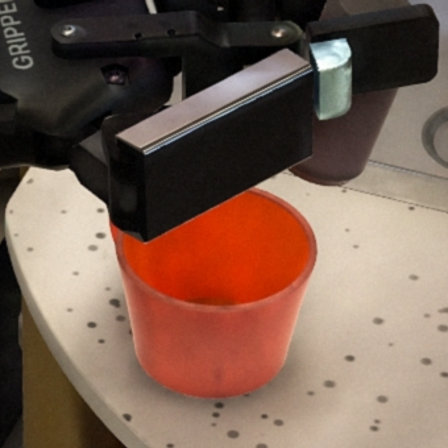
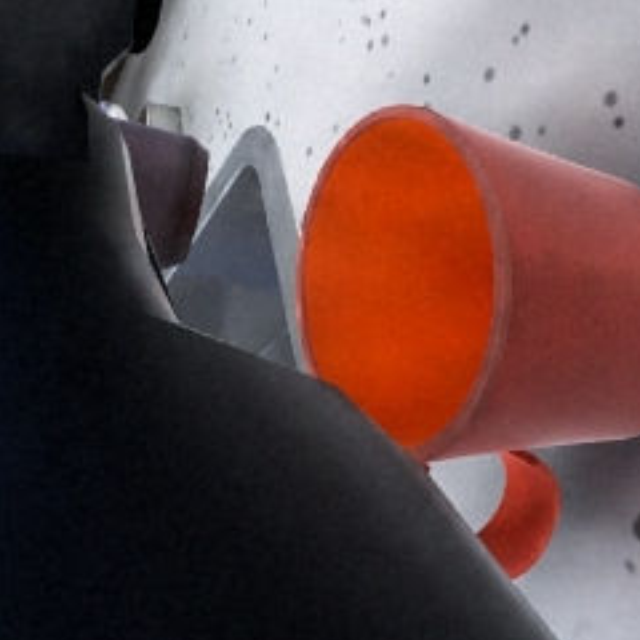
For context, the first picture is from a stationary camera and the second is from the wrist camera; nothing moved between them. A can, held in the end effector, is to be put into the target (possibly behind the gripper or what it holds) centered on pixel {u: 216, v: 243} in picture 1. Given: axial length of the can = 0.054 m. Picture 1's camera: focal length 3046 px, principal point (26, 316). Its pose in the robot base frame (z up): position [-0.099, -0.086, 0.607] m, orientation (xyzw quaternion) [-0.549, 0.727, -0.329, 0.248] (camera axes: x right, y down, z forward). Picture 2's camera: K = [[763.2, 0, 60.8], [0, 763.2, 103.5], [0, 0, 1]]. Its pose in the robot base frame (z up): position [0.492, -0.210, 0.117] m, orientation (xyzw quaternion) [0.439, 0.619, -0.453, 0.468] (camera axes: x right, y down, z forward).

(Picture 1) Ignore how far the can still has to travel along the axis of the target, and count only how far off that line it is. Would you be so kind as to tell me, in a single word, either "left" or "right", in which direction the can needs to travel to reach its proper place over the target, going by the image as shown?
left
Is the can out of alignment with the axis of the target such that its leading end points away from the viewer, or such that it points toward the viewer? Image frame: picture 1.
Toward
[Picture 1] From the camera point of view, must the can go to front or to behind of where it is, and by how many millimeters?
To front, 12 mm
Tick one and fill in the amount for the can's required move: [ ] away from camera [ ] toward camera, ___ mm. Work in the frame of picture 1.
Toward camera, 12 mm
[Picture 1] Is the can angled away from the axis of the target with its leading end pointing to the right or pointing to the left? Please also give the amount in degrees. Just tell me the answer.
Left, 15 degrees
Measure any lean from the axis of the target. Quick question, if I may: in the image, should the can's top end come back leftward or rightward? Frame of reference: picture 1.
It should come back 15° leftward.
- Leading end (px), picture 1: (315, 160)
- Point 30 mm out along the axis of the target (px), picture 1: (220, 161)
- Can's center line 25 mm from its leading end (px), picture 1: (343, 90)
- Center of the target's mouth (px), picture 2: (376, 274)
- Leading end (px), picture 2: (195, 207)
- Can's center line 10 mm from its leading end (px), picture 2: (146, 195)
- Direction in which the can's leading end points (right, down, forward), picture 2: [0.97, 0.23, -0.11]
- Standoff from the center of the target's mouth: 23 mm
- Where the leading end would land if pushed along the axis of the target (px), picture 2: (300, 221)
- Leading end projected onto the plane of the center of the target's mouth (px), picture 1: (310, 222)
